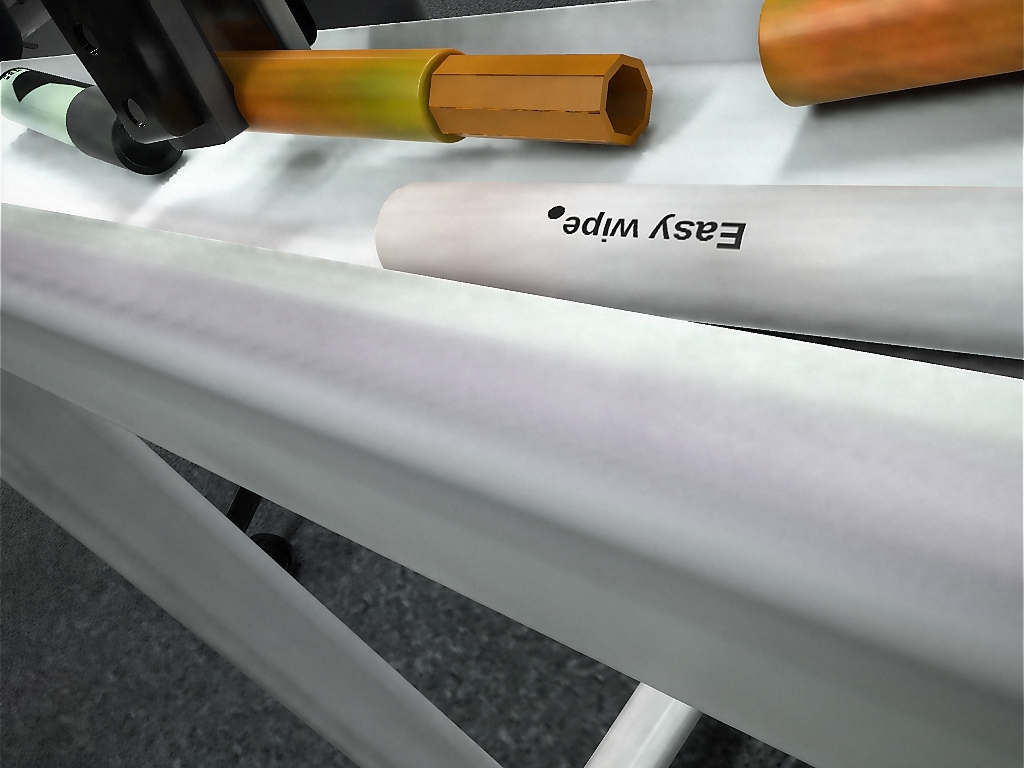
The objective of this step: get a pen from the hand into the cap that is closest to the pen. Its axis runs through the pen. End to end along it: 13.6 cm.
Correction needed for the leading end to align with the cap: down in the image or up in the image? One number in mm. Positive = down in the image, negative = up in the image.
-3

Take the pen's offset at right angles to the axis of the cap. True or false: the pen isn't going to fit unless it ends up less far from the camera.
False

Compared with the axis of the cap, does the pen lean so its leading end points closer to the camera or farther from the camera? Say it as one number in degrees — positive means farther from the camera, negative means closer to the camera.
0.2

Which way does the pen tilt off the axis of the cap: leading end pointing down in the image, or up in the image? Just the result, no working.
Down

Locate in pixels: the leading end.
(626, 100)

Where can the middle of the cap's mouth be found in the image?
(788, 46)

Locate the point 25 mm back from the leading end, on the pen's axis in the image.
(503, 97)

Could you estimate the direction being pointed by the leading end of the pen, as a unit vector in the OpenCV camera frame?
[0.75, 0.17, -0.64]

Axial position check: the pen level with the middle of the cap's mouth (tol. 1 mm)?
No

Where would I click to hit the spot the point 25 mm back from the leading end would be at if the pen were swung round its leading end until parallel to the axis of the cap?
(506, 121)

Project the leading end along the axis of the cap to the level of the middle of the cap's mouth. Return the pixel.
(785, 73)
